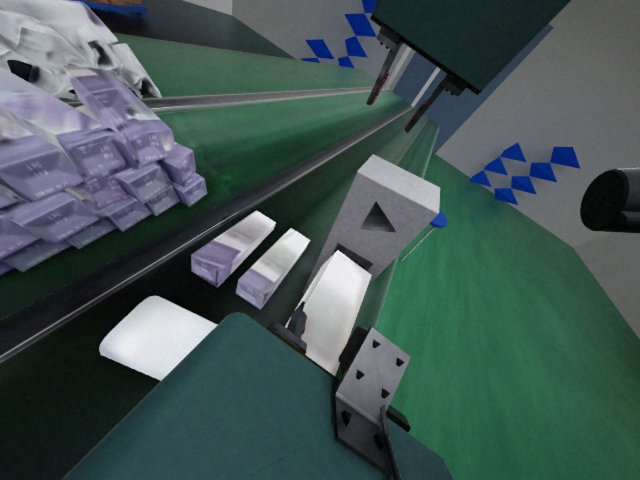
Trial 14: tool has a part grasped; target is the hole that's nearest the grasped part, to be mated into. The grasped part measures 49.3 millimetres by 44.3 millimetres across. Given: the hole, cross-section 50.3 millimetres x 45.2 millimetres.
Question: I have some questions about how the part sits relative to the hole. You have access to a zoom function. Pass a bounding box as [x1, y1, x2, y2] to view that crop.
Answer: [280, 220, 430, 370]
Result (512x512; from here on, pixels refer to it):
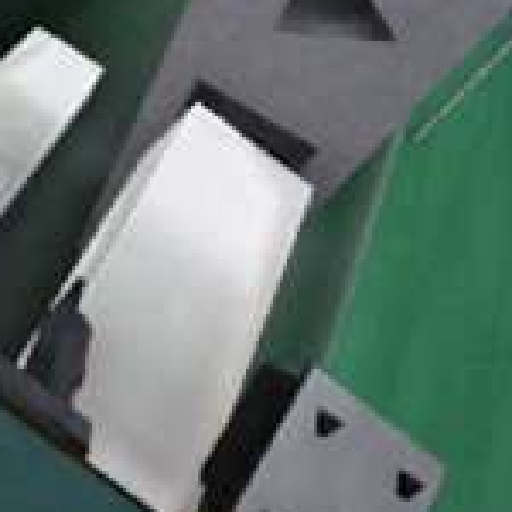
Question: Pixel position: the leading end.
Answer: [223, 170]
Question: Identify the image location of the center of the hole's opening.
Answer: [233, 147]
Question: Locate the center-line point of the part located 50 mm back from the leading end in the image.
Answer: [165, 286]
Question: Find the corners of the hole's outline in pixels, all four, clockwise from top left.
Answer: [195, 77], [319, 149], [266, 210], [159, 146]
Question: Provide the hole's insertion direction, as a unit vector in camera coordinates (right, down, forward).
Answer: [0.45, -0.59, 0.68]
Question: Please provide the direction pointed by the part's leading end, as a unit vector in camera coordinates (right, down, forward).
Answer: [0.45, -0.63, 0.63]
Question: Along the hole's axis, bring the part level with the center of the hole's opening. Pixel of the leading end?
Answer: [236, 143]
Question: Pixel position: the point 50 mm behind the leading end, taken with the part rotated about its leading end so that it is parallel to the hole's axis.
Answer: [165, 281]
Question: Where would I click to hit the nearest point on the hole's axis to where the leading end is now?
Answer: [219, 174]
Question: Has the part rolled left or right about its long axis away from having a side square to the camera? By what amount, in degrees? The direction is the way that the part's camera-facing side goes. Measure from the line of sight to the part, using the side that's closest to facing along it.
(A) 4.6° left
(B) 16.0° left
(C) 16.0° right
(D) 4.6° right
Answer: C
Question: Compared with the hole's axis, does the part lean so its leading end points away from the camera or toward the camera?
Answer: Toward
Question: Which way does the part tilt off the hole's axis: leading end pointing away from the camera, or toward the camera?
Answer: Toward
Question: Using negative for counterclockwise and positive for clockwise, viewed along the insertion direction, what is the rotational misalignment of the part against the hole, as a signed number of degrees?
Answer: +10.8°
